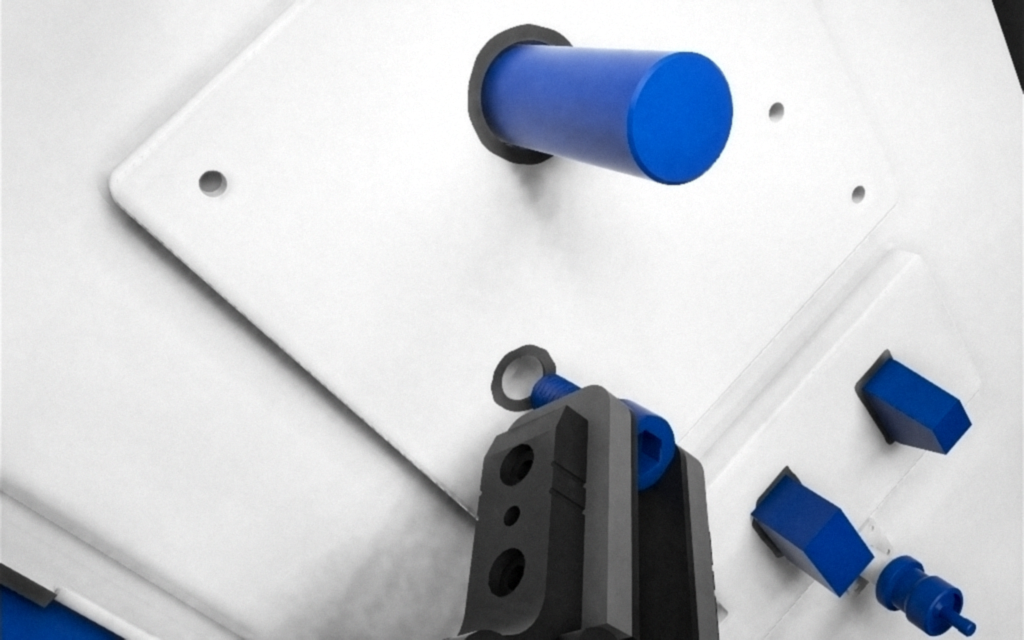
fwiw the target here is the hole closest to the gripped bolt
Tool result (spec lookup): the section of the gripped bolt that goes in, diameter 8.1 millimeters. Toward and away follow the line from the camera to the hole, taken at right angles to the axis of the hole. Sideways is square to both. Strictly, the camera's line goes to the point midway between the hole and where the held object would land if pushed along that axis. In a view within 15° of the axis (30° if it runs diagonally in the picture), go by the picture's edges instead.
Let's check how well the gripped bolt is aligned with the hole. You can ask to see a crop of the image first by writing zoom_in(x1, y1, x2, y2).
zoom_in(470, 310, 630, 470)
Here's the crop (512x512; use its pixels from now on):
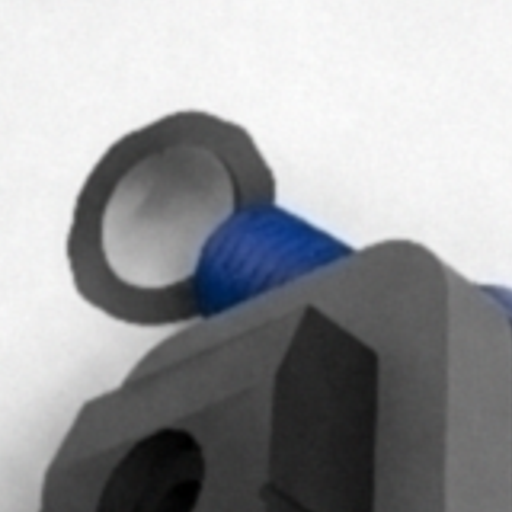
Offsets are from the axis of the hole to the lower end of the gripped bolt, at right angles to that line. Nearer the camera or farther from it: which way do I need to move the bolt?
Nearer the camera.
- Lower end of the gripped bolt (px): [253, 272]
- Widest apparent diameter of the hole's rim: 158 px
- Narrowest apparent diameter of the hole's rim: 129 px
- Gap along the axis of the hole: 1.1 mm
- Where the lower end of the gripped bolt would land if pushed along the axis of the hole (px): [244, 265]
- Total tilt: 3.1°
